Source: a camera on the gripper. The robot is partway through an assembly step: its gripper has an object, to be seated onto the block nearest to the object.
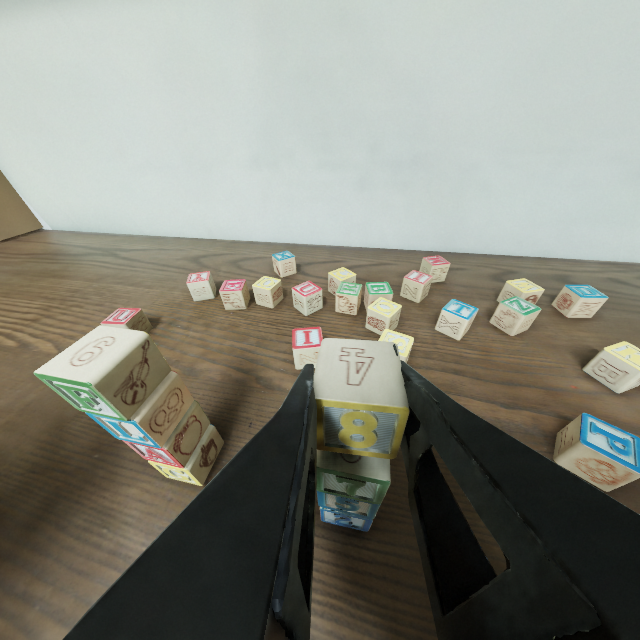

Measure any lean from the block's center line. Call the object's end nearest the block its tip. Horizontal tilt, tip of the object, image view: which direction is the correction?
Left
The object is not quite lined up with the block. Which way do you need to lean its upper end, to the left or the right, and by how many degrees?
To the right, 1.8°
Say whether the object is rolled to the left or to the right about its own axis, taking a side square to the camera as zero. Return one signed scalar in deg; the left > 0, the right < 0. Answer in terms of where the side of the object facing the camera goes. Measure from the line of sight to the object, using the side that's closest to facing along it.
-2.1
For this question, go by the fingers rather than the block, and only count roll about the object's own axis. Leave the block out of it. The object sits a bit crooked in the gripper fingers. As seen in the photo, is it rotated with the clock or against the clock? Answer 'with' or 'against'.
with
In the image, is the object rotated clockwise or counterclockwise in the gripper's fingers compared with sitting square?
clockwise
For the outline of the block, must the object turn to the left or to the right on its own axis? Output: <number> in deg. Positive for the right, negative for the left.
-2.9
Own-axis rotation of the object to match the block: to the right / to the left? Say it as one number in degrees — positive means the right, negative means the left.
-2.9
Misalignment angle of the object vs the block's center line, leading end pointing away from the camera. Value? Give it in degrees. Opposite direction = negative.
-4.7
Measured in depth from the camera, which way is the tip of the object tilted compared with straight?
Toward the camera
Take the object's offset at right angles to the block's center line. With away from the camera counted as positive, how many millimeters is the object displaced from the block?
2.3 mm
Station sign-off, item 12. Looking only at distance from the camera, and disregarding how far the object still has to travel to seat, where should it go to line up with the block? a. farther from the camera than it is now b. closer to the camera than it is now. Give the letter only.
b
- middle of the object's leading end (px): (354, 418)
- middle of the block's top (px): (354, 435)
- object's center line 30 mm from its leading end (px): (358, 366)
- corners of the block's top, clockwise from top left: (327, 398), (388, 408), (390, 482), (313, 466)
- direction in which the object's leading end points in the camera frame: [0.04, 0.83, 0.56]
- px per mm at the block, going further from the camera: 2.3
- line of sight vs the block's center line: 25.7°
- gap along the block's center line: 9.3 mm
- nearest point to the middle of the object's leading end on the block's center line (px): (355, 424)
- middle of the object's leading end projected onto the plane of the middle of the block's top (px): (353, 429)
